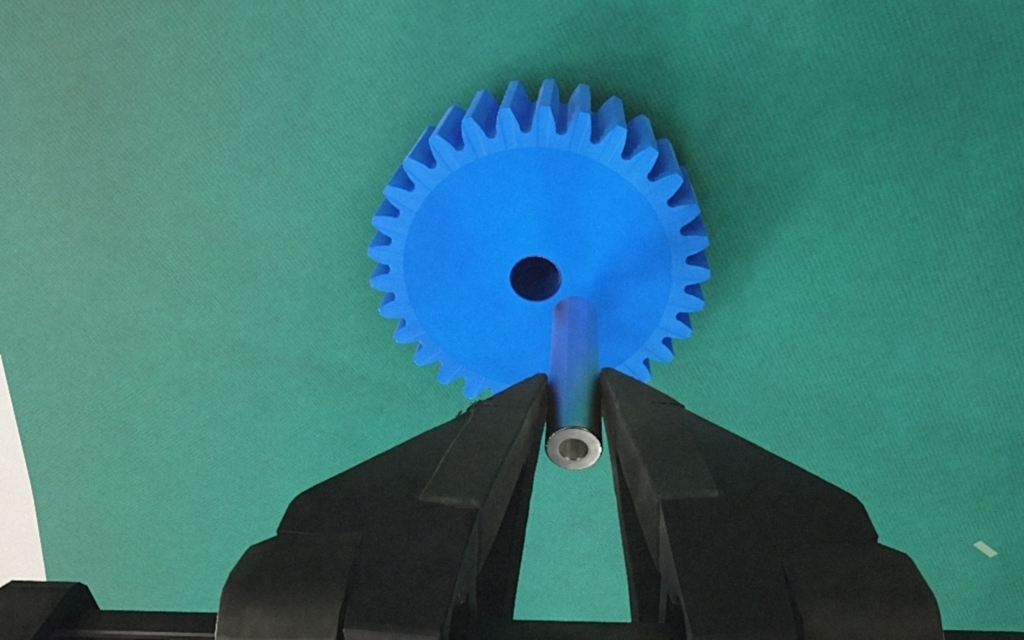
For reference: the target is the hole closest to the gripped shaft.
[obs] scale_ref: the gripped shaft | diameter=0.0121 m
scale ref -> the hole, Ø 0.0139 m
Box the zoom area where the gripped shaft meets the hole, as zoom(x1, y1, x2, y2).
zoom(470, 250, 670, 450)
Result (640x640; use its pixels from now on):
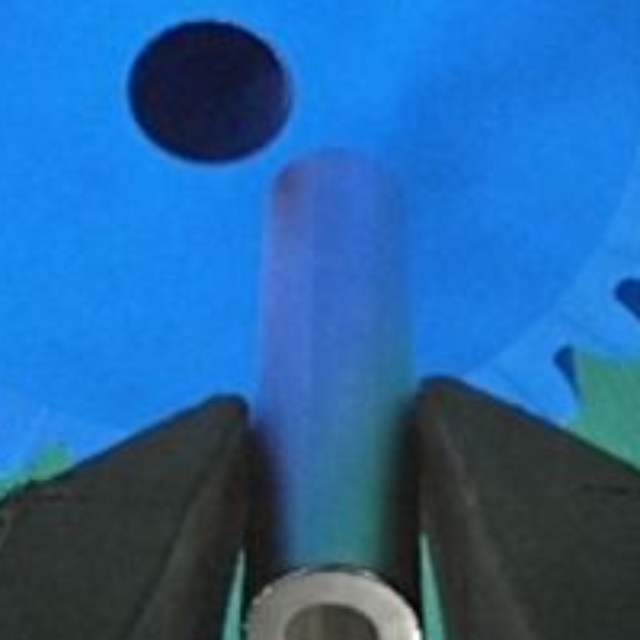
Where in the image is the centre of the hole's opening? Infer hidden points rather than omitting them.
(210, 93)
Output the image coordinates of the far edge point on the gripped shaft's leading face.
(331, 266)
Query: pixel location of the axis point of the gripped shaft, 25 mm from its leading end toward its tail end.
(334, 380)
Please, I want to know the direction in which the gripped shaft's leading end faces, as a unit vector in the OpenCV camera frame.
[0.08, -0.53, 0.84]
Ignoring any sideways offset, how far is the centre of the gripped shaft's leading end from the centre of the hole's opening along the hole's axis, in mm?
13.0 mm
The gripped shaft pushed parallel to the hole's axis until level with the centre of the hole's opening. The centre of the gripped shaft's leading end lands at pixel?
(338, 133)
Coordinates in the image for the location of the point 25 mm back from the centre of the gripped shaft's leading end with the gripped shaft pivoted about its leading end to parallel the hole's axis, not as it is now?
(333, 374)
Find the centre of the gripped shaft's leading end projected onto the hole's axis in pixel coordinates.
(201, 165)
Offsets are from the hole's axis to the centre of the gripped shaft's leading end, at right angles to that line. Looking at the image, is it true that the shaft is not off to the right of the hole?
No
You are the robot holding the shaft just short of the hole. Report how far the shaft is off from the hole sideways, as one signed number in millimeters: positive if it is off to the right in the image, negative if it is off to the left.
+11.7 mm
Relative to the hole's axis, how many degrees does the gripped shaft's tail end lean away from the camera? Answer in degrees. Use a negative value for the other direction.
1
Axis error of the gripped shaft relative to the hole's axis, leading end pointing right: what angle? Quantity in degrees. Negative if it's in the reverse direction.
0
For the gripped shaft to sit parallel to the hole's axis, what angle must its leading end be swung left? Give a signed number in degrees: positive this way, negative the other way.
0
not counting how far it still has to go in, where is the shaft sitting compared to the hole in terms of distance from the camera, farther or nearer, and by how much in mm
farther, 3.1 mm
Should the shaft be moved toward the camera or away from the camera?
toward the camera
